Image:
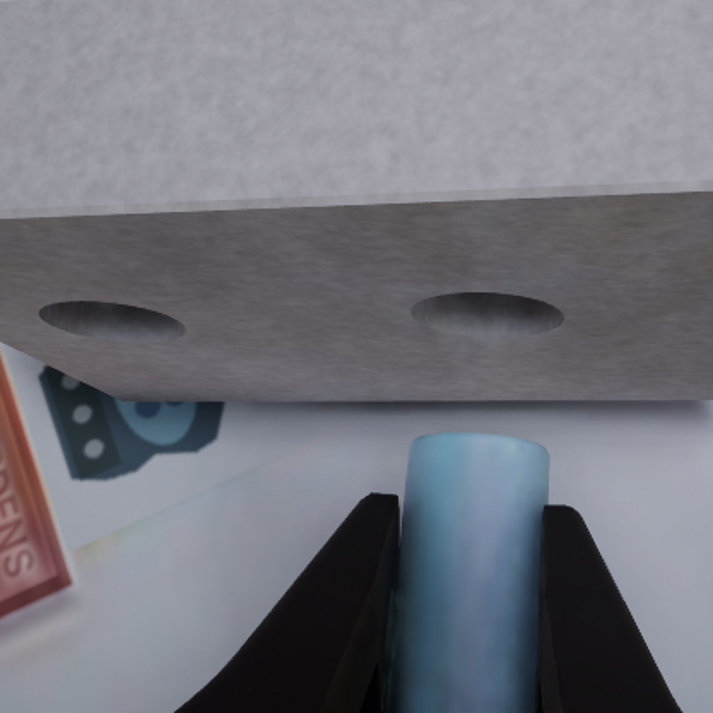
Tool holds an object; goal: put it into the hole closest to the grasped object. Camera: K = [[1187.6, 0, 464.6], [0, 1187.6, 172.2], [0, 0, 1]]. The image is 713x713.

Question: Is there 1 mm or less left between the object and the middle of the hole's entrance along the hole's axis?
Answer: no
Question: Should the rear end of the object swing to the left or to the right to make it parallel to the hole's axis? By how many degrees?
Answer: 1° right
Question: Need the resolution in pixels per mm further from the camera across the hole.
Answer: 3.0
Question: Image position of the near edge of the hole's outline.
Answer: (488,292)
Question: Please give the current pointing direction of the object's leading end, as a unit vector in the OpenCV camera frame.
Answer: [0.06, -0.92, 0.39]
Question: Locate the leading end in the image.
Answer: (479,446)
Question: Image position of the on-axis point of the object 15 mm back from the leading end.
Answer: (469,609)
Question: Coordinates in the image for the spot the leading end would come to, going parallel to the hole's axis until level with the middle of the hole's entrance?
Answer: (484,333)
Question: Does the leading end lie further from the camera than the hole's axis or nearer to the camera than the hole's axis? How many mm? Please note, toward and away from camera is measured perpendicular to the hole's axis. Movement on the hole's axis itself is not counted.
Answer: 6 mm further
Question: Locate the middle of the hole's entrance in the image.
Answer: (487,316)
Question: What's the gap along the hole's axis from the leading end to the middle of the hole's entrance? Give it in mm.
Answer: 11 mm
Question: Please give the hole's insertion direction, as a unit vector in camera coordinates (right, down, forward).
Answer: [0.05, -0.91, 0.40]
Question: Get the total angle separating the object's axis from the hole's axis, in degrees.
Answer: 1
